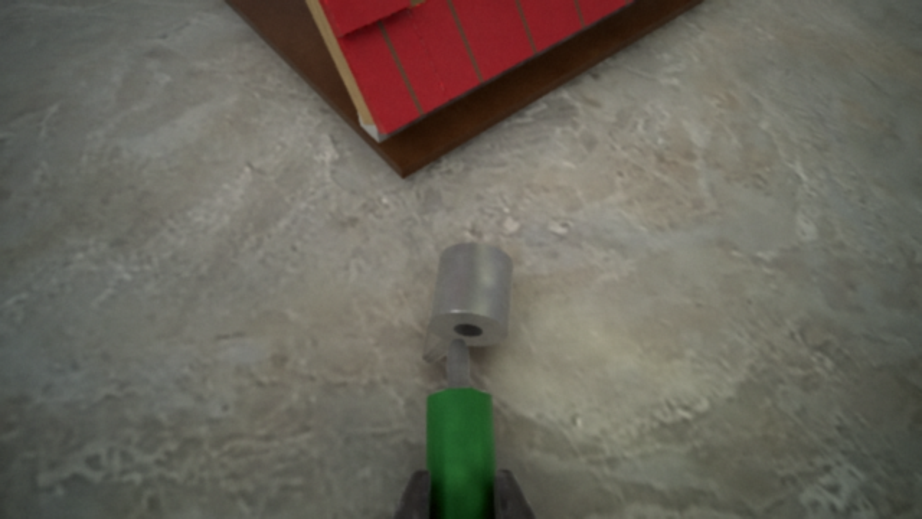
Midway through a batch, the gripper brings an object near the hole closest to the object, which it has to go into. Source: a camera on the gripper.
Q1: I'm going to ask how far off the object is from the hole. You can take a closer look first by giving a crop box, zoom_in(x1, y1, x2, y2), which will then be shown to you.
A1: zoom_in(370, 280, 550, 460)
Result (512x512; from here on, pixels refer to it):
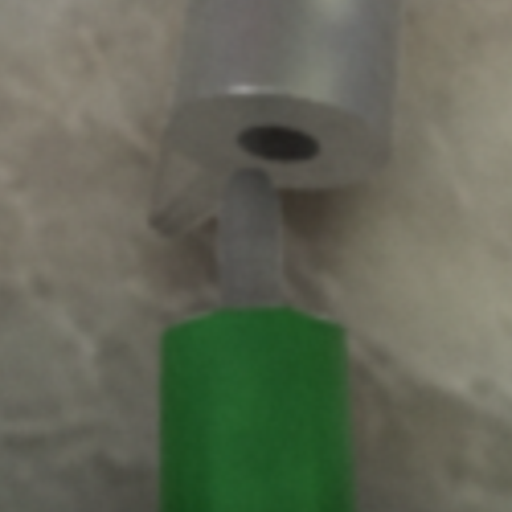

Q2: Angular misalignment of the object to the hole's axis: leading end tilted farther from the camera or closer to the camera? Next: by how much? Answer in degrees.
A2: Farther, 0.6 deg

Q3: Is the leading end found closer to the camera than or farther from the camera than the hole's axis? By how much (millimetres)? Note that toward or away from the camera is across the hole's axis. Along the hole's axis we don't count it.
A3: 0 mm

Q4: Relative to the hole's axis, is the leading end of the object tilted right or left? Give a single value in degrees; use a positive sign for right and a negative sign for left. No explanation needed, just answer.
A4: -8.3

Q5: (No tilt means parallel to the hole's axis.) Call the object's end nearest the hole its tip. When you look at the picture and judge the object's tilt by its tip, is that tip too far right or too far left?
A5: The tip is too far left.

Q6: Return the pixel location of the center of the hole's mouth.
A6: [278, 144]

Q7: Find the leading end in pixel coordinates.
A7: [248, 173]

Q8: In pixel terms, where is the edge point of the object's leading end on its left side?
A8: [223, 173]

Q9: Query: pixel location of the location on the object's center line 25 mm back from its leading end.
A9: [256, 493]

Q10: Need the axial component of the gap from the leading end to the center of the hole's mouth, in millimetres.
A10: 3 mm

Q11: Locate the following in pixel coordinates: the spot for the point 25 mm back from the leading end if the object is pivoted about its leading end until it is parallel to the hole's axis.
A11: [206, 491]

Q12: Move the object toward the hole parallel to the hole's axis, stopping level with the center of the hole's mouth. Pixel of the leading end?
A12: [252, 143]
